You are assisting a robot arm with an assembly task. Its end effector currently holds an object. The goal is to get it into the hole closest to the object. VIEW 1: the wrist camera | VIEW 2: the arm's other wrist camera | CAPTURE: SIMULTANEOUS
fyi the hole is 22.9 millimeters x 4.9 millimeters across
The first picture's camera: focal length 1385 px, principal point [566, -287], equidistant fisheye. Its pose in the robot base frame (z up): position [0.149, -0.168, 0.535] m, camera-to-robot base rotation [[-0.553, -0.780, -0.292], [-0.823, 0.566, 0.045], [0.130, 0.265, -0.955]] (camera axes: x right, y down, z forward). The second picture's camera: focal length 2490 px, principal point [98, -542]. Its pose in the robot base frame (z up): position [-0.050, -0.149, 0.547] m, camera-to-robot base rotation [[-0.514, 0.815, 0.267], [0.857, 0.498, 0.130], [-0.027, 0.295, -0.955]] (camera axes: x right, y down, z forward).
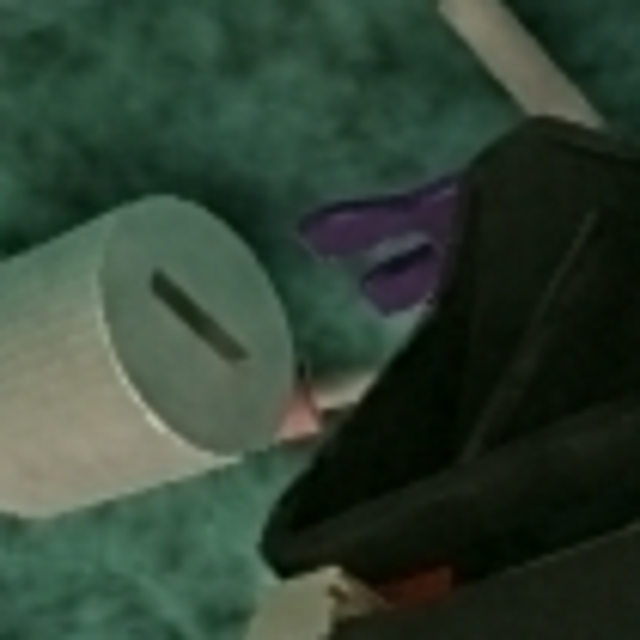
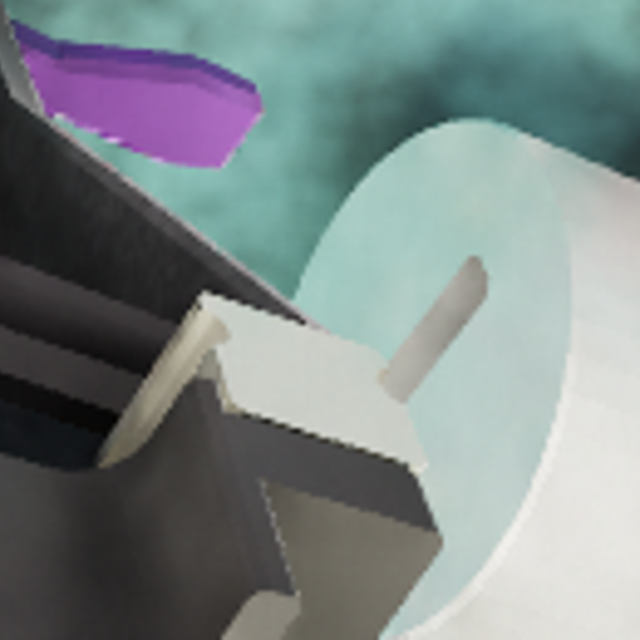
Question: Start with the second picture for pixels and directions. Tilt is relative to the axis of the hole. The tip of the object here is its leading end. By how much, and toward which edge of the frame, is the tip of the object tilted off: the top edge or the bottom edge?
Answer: 2° toward the bottom edge

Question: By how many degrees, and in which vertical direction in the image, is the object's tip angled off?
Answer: 2° down

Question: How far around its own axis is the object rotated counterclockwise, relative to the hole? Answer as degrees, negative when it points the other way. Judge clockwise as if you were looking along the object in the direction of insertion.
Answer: 3

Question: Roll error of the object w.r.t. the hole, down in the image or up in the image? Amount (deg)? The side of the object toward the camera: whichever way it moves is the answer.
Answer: up, 3 degrees

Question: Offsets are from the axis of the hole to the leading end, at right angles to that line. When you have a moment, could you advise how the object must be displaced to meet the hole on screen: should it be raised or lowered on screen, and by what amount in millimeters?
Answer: Lowered, 6 mm

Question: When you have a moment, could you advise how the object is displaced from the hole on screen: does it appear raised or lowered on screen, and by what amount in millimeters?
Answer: Raised, 6 mm

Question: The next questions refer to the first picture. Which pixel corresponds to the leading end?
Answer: [340, 271]

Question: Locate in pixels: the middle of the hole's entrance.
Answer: [202, 324]

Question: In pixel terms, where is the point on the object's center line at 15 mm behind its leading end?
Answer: [423, 236]

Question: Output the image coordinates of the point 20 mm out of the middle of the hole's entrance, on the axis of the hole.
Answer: [301, 284]

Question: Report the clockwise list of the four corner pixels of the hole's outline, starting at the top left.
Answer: [156, 265], [255, 358], [248, 381], [147, 287]

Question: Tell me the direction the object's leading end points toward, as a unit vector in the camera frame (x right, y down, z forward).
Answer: [-0.85, 0.49, 0.21]

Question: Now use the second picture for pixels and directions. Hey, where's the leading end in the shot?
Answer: [193, 198]

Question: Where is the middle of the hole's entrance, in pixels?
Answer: [407, 368]

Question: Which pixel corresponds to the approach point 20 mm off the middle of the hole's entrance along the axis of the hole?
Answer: [205, 292]

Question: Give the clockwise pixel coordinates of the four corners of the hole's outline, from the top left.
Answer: [475, 247], [493, 289], [339, 489], [325, 444]

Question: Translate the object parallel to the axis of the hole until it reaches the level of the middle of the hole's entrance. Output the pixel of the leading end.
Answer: [417, 287]

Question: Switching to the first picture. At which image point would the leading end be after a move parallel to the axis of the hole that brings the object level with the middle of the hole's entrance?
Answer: [228, 316]
